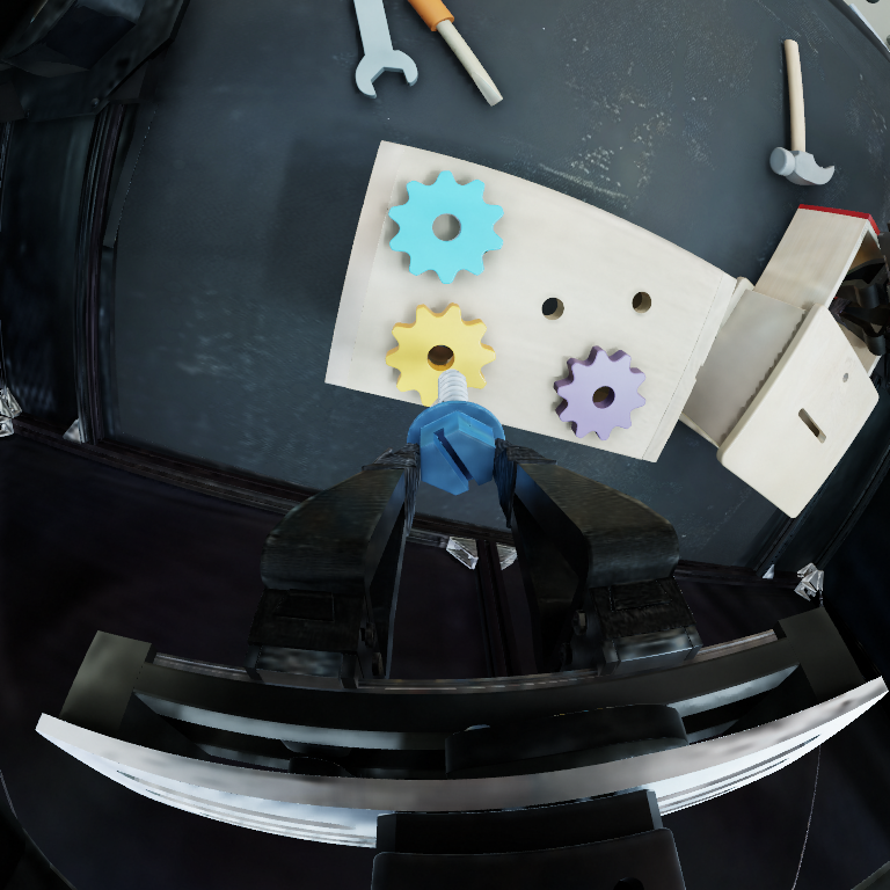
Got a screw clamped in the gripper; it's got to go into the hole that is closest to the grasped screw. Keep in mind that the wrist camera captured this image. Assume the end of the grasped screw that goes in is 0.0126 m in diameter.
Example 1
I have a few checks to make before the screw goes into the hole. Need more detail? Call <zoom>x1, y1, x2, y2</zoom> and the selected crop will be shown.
<zoom>360, 320, 510, 470</zoom>
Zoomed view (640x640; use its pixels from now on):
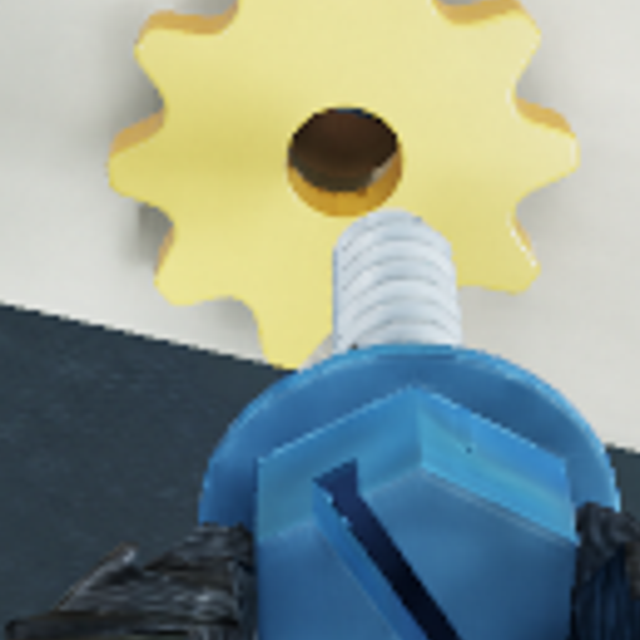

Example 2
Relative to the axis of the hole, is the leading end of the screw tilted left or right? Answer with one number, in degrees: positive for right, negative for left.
+2.6

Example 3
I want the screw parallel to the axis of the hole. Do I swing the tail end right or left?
Right

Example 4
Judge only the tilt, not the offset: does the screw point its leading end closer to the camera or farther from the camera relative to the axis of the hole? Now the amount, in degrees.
Closer, 7.0°

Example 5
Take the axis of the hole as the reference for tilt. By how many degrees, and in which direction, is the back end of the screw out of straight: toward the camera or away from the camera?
7.0°, away from the camera

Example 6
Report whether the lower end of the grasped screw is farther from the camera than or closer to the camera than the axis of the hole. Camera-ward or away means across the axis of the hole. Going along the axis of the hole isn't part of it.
Farther

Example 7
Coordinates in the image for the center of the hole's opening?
[344, 162]

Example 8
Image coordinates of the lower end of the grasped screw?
[385, 255]

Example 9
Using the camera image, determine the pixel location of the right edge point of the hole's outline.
[403, 154]

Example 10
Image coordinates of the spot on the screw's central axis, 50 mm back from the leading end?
[402, 545]

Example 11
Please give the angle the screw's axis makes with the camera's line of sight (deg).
27.8°

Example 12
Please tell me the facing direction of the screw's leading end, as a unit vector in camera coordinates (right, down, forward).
[-0.02, -0.59, 0.81]

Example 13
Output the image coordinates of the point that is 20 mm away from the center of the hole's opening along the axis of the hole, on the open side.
[351, 220]

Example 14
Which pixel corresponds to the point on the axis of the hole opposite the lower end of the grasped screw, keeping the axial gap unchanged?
[353, 231]

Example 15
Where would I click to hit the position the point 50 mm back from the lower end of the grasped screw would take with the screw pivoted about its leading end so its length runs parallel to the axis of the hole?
[421, 477]

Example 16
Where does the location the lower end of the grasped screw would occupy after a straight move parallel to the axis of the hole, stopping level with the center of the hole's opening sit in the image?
[374, 184]
